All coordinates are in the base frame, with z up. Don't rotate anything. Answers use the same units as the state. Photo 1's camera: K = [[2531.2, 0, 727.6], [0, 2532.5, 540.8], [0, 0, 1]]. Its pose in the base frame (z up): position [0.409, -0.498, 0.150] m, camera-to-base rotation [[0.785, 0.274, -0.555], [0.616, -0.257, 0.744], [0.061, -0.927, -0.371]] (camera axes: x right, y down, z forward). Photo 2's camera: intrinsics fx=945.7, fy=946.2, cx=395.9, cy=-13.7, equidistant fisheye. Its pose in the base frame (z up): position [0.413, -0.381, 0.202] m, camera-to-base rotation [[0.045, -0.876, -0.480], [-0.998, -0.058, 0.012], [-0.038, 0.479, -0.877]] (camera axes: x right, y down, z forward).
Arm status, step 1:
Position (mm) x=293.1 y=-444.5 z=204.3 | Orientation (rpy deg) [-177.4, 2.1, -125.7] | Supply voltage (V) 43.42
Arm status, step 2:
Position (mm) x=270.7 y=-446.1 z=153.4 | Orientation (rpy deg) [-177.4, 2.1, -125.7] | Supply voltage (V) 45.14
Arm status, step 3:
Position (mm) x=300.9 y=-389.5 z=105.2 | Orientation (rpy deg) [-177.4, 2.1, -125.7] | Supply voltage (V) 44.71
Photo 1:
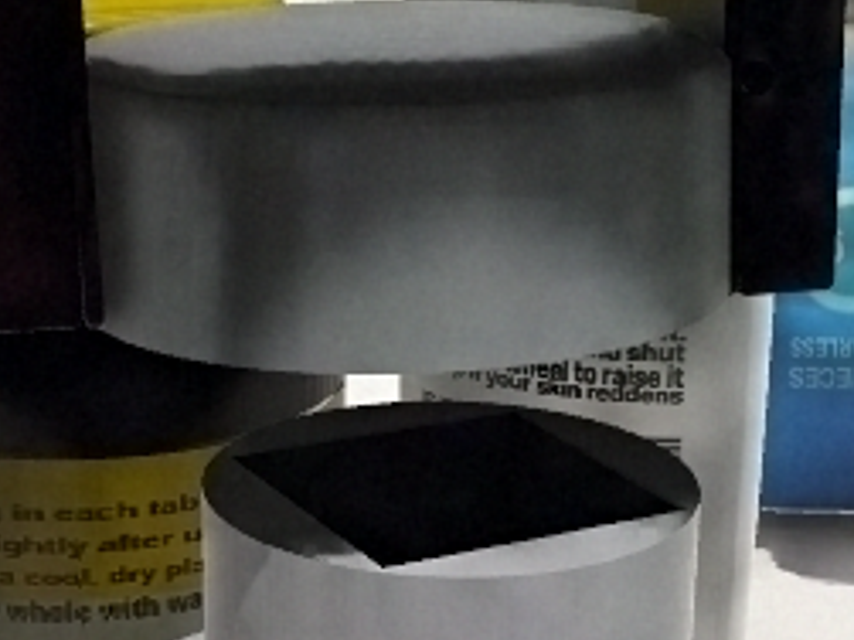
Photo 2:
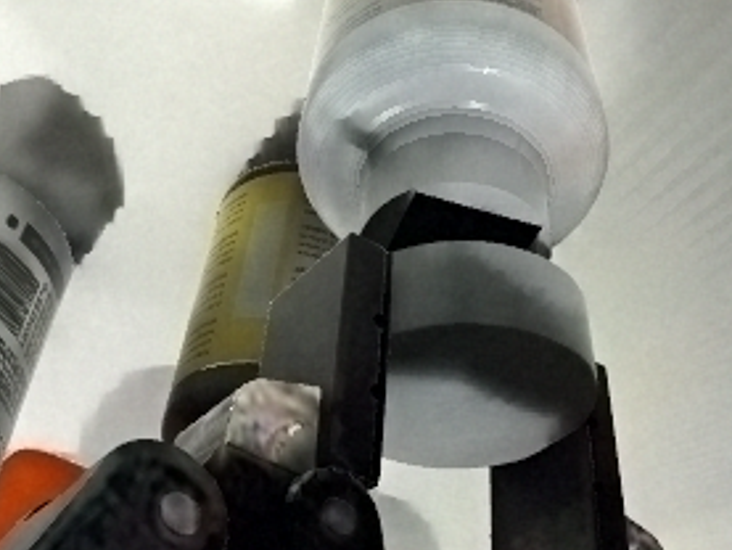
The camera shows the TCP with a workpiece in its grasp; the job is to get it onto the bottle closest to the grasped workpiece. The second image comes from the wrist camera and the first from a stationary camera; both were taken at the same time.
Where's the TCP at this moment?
x=300.9 y=-389.5 z=105.2

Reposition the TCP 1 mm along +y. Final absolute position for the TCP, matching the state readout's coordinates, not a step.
x=300.9 y=-388.5 z=105.2

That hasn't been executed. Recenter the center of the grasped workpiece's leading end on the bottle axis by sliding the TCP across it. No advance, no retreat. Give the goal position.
x=304.3 y=-388.8 z=105.2
